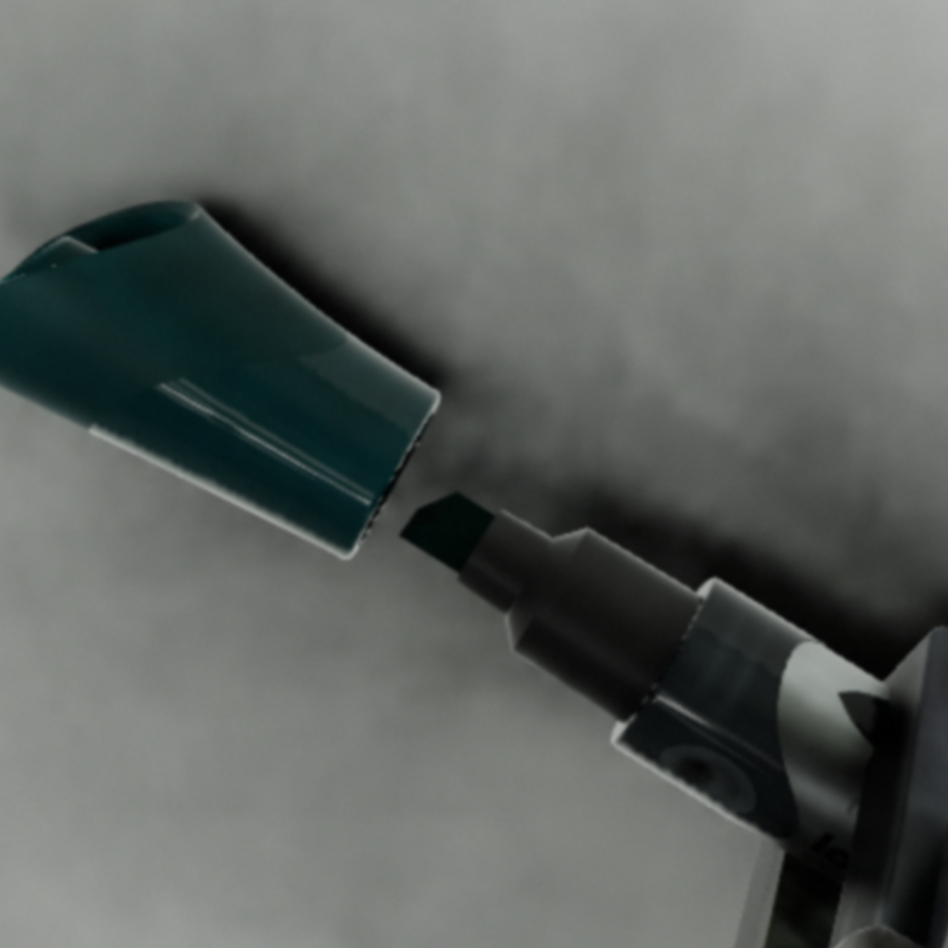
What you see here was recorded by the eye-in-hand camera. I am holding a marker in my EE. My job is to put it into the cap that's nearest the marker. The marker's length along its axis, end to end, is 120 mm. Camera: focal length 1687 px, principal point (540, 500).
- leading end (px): (413, 512)
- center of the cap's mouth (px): (395, 477)
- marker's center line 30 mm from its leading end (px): (716, 700)
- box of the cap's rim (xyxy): [357, 408, 434, 546]
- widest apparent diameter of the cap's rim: 158 px
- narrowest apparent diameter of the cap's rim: 6 px
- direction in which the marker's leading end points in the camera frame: [-0.85, -0.53, 0.01]
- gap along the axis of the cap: 3 mm
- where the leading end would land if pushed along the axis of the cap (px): (384, 496)
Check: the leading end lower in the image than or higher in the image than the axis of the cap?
lower
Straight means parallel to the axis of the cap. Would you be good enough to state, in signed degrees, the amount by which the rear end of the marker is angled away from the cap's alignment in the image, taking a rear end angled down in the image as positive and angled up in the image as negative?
+3°
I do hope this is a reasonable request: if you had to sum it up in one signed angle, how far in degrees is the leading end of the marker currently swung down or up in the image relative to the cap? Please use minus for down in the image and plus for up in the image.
+3°
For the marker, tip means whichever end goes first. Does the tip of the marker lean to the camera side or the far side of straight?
It leans to the far side, by 3°.
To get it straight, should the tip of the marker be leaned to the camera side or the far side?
Lean it 3° to the camera side.
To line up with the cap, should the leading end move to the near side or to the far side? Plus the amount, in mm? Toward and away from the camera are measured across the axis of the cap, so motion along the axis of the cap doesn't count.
Can't tell exactly from this view: somewhere between 13 mm to the near side and 12 mm to the far side. I'd look again from closer, or from another side.
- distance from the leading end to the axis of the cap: 3 mm
